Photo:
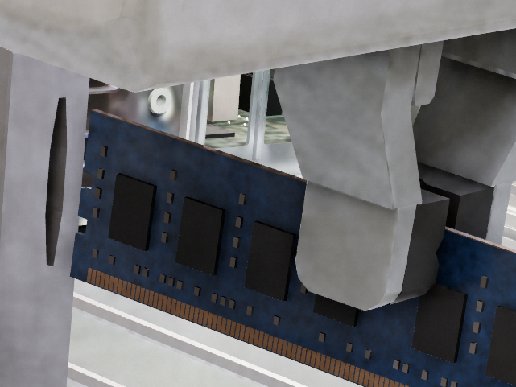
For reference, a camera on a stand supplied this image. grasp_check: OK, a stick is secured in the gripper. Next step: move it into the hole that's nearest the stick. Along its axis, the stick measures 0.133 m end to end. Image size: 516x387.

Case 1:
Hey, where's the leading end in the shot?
(82, 193)
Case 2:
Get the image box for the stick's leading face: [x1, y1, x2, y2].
[69, 109, 96, 276]
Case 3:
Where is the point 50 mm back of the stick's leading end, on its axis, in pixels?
(311, 274)
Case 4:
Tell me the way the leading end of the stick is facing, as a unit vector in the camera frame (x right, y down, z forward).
[-0.75, -0.29, 0.59]
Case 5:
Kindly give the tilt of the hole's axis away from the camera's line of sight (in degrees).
41°
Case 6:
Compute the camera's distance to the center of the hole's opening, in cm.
62.9 cm
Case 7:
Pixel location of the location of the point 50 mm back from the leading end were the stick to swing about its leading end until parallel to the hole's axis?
(274, 262)
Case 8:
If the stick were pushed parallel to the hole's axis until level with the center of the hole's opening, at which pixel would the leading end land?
(39, 177)
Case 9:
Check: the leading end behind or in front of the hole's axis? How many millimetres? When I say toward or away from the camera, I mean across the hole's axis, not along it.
in front, 3.9 mm
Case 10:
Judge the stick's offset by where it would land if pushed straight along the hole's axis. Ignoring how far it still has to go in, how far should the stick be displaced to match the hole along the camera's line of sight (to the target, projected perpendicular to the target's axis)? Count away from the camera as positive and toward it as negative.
+3.9 mm
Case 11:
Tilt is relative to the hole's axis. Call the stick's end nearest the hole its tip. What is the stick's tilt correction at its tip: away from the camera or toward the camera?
The tip needs 11° away from the camera.
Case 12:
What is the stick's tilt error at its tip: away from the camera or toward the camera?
The tip is off by 11° toward the camera.
